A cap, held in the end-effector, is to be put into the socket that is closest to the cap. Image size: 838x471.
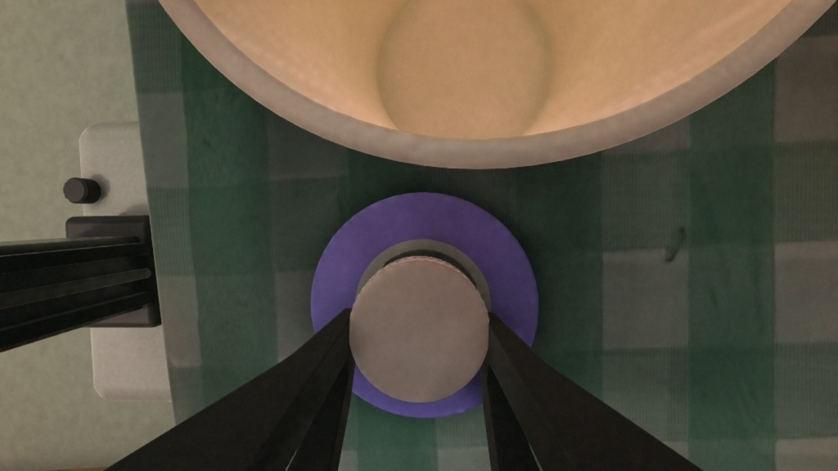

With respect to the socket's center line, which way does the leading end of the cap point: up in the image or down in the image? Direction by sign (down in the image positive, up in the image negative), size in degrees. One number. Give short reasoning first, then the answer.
Leading end at (419, 319)
10 mm back along its center line: (419, 326)
If it were straight, that would be at (416, 329)
The difference has a component of 2.6 px up in the image
At about 3.61 px/mm, that's 2.6 / 3.61 = 0.7 mm
Its rear end leans asin(0.7 / 10) = 4° that way, so its leading end points down in the image
So: 4
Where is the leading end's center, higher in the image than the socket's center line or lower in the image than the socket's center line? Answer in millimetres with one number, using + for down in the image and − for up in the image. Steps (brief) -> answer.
Leading end at (419, 319), socket at (422, 307)
Gap along the axis ≈ 15.3 mm
Pushed straight in, it lands at (422, 307)
Its miss has a component of 0.7 px down in the image
Scale that way ≈ 2.95 px/mm
Offset = 0.7 / 2.95 = 0.2 mm
So: 0.2
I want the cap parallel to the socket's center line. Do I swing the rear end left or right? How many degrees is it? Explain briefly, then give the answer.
Leading end at (419, 319)
10 mm back along its center line: (419, 326)
If it were straight, that would be at (416, 329)
The difference has a component of 2.3 px right
At about 3.66 px/mm, that's 2.3 / 3.66 = 0.6 mm
Its rear end leans asin(0.6 / 10) = 3° that way, so its leading end points left
So: left, 3 degrees
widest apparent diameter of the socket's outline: 116 px
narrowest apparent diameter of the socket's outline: 113 px
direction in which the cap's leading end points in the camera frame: [0.00, 0.02, 1.00]
